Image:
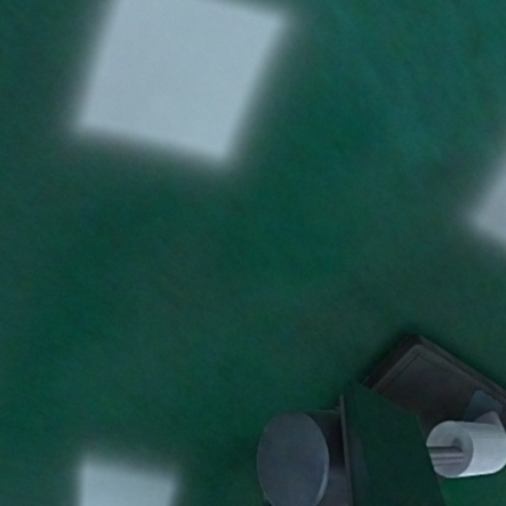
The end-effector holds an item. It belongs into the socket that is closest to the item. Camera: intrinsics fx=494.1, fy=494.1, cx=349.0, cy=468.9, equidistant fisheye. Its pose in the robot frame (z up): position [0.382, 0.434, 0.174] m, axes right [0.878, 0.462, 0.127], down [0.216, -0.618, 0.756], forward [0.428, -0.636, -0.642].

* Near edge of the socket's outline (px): [463, 448]
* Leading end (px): [455, 455]
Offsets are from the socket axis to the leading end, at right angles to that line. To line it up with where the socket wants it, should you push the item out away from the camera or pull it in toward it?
Push out
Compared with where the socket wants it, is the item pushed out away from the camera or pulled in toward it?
Pulled in
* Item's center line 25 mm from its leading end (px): [423, 457]
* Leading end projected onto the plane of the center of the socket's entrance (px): [455, 455]
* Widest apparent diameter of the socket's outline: 32 px
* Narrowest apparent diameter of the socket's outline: 27 px
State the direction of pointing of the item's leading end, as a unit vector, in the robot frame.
[0.89, -0.15, -0.43]
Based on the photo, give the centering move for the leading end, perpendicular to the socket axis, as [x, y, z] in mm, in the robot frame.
[-1.9, -0.7, -3.7]
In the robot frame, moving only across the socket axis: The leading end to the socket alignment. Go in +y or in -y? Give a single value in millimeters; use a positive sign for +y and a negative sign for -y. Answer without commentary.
-0.7
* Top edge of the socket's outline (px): [448, 433]
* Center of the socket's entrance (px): [449, 449]
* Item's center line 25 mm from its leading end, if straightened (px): [422, 457]
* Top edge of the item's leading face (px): [455, 445]
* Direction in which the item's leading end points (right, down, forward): [0.66, -0.04, 0.75]
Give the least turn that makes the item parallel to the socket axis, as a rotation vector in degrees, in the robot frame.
[0, -1, 1]
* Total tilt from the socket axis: 1 degree
